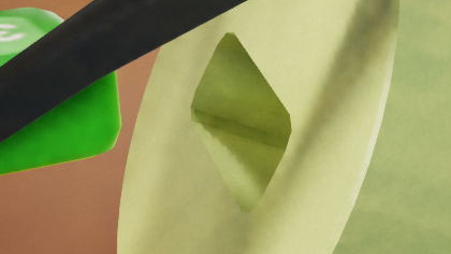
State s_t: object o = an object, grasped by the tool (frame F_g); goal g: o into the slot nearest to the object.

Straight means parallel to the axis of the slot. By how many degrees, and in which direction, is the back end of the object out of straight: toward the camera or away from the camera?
2°, away from the camera
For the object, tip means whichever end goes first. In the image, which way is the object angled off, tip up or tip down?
Tip up
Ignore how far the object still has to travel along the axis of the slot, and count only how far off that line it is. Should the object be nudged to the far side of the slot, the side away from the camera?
Yes
